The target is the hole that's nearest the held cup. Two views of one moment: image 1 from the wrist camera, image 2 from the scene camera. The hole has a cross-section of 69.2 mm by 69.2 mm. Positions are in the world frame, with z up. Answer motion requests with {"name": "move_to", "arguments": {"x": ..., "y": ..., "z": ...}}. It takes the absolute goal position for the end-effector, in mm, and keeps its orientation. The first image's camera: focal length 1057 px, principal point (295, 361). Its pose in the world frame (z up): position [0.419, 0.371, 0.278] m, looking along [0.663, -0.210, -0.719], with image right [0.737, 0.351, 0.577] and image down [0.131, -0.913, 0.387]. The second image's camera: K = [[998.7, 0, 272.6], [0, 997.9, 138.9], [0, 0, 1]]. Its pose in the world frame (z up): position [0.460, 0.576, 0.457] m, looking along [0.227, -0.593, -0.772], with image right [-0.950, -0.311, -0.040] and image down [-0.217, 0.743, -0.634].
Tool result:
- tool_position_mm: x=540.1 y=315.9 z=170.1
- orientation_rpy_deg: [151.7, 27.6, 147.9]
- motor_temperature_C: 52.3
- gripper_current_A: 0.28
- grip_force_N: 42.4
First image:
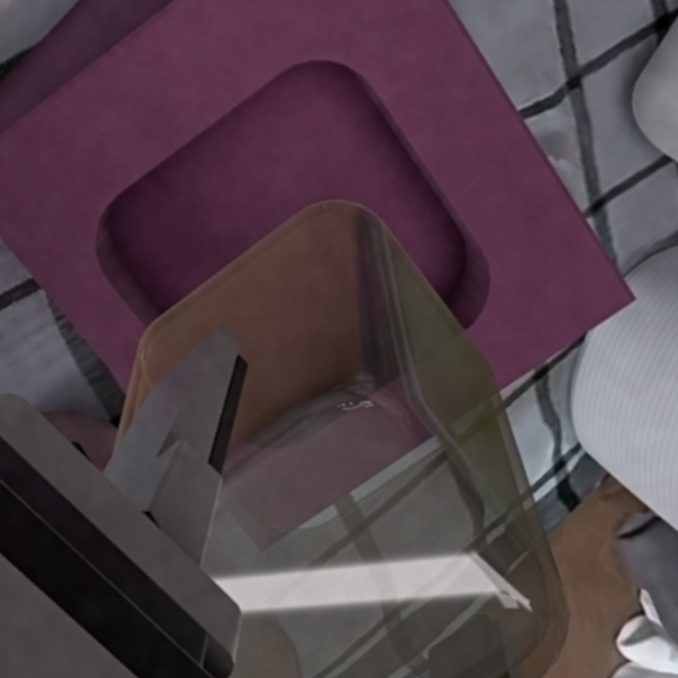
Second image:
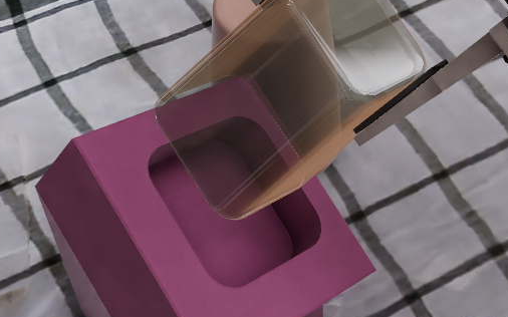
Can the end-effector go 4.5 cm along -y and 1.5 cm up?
{"name": "move_to", "arguments": {"x": 540.1, "y": 270.9, "z": 185.1}}

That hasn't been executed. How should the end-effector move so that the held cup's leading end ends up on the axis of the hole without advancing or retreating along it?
{"name": "move_to", "arguments": {"x": 528.6, "y": 337.0, "z": 164.3}}
